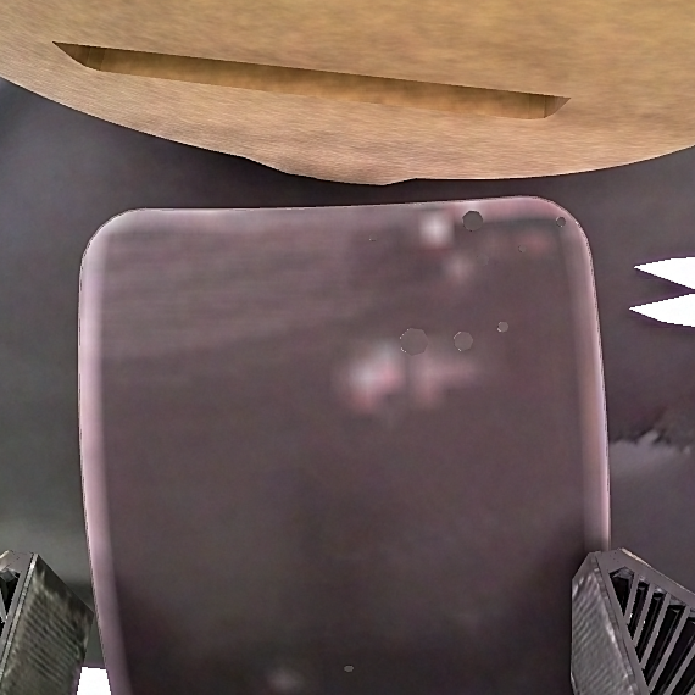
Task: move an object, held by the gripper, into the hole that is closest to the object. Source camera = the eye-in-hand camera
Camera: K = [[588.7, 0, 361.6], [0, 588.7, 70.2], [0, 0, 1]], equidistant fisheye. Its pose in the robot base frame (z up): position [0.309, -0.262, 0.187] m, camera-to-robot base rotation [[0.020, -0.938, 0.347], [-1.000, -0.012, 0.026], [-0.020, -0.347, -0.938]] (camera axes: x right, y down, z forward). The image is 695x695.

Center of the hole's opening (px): [297, 82]
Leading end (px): [332, 210]
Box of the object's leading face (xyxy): [117, 192, 552, 217]
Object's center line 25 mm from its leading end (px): [338, 372]
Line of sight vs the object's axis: 79 degrees
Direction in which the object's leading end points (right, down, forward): [-0.05, -0.91, 0.42]
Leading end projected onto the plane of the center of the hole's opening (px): [348, 94]

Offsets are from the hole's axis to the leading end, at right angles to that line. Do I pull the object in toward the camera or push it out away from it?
Pull it in toward the camera, 2.1 mm.

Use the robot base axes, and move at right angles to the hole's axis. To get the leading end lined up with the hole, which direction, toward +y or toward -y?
+y

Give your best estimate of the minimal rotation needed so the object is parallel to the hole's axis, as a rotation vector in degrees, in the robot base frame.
[0, -4, -10]

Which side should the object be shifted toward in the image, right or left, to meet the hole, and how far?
Left, 8.4 mm

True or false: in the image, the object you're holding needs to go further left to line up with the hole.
True

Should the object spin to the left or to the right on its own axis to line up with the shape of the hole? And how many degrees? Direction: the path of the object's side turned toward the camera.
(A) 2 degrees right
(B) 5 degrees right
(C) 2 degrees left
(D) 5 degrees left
C

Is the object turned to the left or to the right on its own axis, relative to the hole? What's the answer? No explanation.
Right

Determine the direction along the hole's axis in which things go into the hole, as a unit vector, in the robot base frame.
[0.99, -0.10, 0.00]

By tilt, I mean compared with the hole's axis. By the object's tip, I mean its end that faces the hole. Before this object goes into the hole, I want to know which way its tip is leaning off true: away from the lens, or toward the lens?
Away from the lens

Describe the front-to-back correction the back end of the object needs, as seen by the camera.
Leaning away from the camera

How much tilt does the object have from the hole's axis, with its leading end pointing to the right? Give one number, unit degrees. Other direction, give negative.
-9
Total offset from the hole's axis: 8.7 mm
